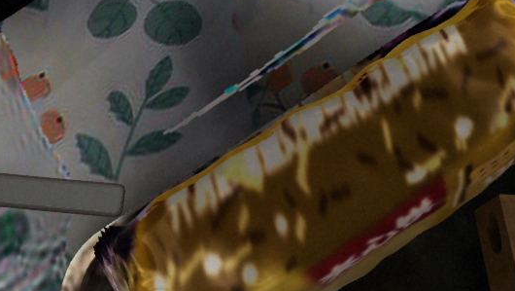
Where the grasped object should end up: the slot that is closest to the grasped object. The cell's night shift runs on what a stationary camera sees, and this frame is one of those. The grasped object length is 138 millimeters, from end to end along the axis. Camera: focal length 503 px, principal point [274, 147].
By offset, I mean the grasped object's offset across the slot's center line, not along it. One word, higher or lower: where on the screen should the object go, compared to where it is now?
lower
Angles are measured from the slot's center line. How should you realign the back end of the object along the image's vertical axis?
Tilt it down
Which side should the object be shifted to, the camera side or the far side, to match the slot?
The camera side, 9.1 mm.
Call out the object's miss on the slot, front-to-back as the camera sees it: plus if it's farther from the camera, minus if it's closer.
+9.1 mm
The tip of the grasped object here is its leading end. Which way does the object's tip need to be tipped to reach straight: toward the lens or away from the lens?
Toward the lens, by 5°.
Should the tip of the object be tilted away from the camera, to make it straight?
No
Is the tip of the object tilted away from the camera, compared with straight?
Yes
